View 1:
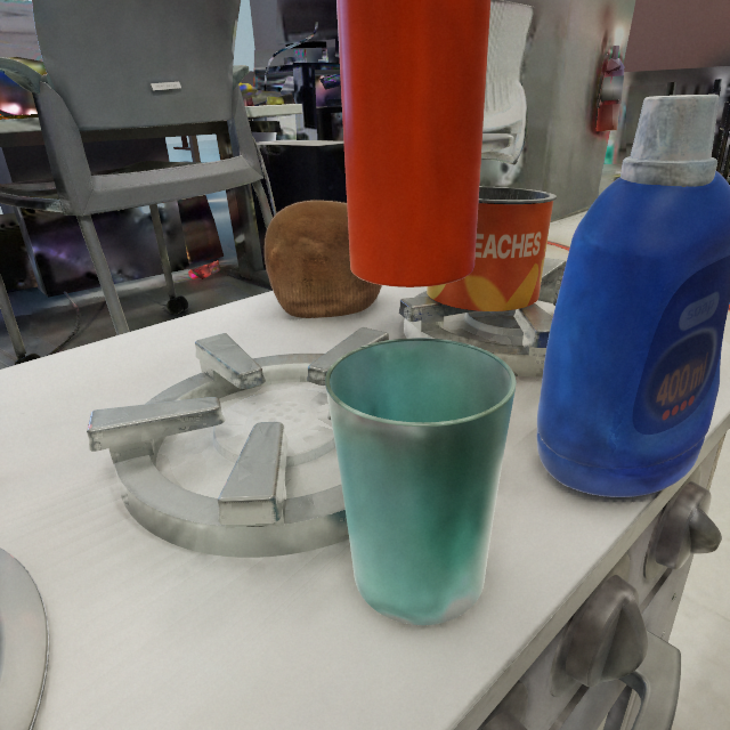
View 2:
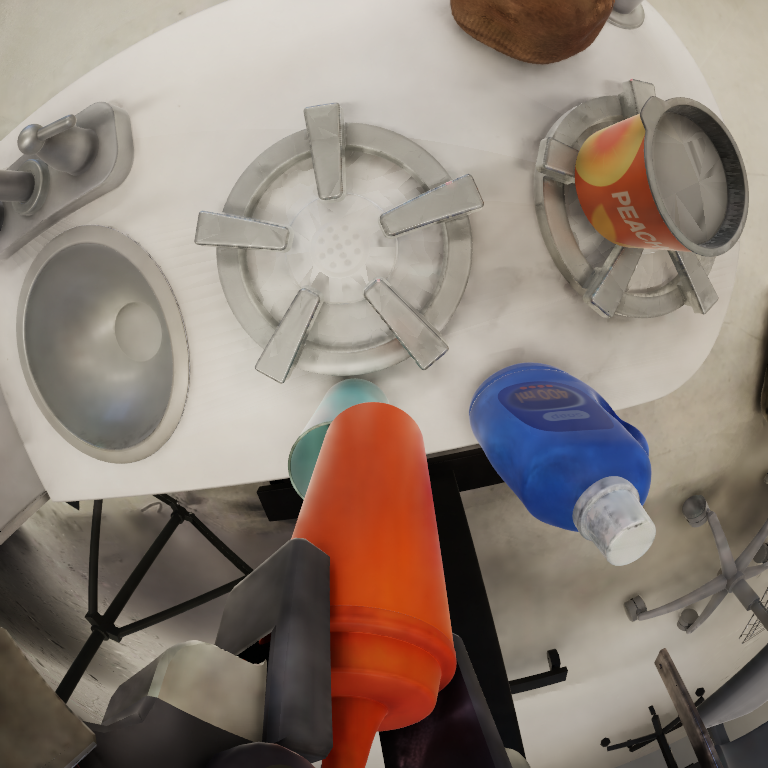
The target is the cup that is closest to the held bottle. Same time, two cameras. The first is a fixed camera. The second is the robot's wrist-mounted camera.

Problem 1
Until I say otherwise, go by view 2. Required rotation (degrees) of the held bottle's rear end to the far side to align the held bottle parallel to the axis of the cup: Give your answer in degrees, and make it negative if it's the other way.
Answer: -1
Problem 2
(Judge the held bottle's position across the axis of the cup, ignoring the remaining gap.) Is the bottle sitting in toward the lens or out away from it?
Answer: in
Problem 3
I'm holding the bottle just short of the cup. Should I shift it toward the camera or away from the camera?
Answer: I should shift it away from the camera.
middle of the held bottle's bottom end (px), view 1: [411, 268]
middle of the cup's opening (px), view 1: [418, 374]
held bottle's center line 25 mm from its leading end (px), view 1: [412, 173]
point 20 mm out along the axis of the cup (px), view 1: [419, 298]
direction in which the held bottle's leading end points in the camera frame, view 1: [0.03, 0.89, 0.45]
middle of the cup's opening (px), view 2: [343, 472]
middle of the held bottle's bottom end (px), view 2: [374, 446]
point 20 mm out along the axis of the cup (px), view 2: [337, 500]
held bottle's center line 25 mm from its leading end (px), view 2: [370, 488]
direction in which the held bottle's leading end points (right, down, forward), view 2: [0.02, -0.34, 0.94]
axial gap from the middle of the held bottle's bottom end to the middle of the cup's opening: 19.6 mm
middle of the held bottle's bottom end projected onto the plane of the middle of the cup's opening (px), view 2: [376, 423]
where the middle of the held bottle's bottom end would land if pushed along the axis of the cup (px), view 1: [412, 333]
